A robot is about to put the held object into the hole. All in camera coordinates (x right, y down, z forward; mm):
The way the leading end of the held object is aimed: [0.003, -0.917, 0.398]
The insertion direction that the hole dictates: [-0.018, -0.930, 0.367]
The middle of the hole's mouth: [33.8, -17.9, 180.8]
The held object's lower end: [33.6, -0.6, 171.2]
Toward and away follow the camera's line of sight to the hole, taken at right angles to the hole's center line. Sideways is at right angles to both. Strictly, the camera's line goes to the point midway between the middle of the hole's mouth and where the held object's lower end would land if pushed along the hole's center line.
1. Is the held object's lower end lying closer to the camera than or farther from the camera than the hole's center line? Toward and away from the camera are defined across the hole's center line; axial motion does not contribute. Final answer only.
closer
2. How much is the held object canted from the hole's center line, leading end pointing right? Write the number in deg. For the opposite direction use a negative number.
1
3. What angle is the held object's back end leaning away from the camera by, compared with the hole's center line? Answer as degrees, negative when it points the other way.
-2
